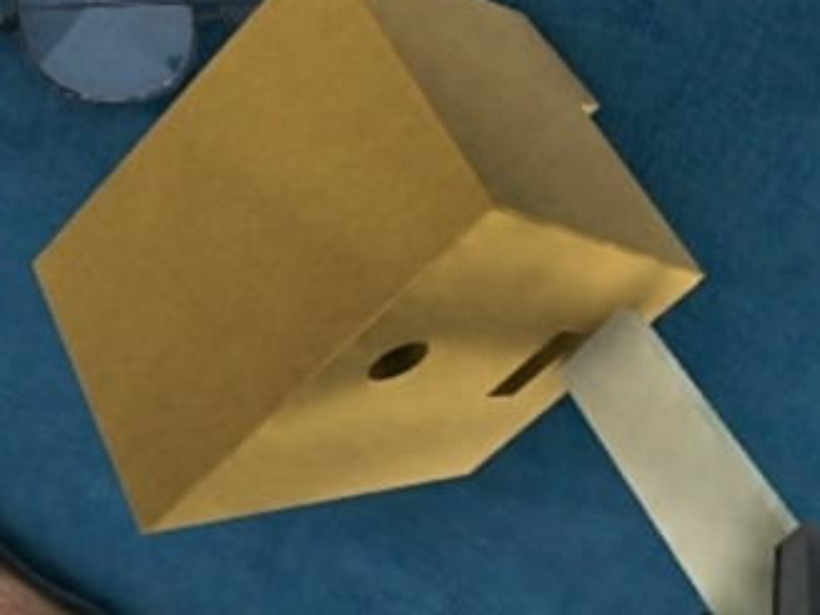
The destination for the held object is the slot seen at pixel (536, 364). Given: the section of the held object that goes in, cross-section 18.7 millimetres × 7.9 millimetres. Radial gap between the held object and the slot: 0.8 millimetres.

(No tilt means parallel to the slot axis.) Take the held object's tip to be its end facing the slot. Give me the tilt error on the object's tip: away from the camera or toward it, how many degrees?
Away from the camera, 10°
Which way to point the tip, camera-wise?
Toward the camera.
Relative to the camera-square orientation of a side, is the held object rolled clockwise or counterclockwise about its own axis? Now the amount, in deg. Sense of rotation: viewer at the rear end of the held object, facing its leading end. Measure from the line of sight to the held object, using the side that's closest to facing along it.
21 degrees counterclockwise
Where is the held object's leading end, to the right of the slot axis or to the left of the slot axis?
Right
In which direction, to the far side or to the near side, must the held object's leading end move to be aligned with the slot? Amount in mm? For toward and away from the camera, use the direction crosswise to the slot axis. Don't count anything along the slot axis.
5.1 mm to the near side
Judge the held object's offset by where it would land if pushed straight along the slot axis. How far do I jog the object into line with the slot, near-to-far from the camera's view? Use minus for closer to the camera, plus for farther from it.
-5.1 mm
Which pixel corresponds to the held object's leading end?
[599, 342]
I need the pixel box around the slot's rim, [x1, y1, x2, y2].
[484, 330, 586, 396]
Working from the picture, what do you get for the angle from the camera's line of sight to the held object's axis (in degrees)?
62
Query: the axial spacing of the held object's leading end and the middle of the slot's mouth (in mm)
1.5
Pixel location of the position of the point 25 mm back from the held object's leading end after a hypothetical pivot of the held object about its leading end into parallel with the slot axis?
[668, 448]
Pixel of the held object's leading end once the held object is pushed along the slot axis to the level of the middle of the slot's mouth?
[595, 336]
